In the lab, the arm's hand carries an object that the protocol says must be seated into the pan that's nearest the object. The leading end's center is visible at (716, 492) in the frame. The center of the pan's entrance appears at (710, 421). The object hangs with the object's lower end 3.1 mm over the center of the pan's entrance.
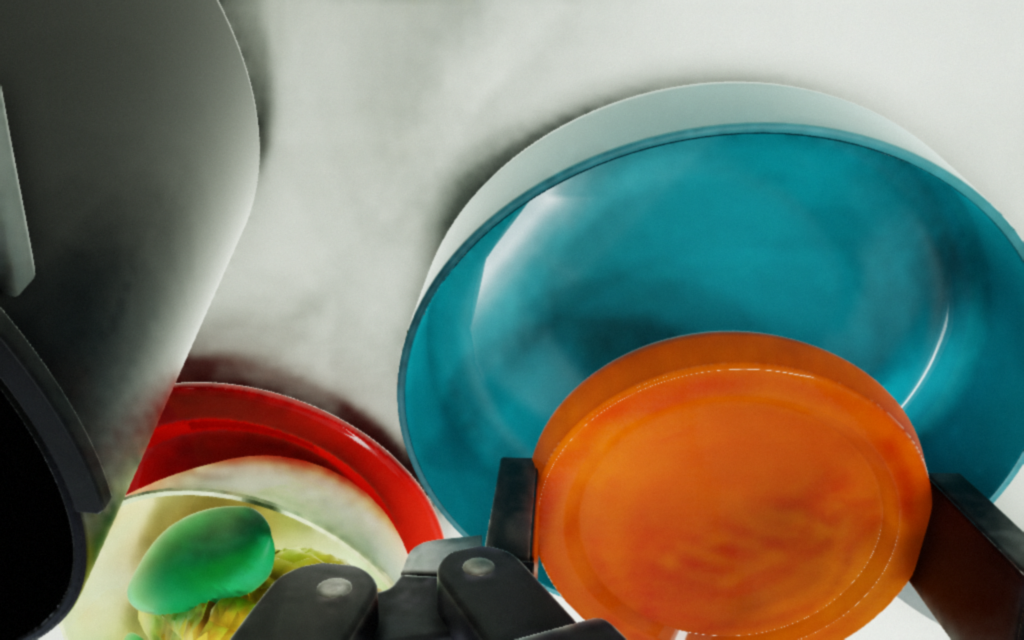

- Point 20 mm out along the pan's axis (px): (724, 502)
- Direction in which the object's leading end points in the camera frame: [0.05, -0.49, 0.87]
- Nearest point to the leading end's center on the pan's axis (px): (712, 432)
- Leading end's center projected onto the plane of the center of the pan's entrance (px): (714, 480)

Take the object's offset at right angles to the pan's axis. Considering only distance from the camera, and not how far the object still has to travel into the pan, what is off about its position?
It is too far from the camera

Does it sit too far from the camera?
Yes.

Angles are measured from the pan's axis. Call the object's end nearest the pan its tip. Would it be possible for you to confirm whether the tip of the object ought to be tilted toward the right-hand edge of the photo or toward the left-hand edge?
It ought to be tilted toward the right-hand edge.

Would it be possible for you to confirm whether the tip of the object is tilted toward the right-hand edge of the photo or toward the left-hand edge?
It is tilted toward the left-hand edge.

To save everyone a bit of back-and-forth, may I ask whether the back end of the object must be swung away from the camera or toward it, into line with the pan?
Away

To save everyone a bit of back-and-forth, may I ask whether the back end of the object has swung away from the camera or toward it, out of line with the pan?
Toward
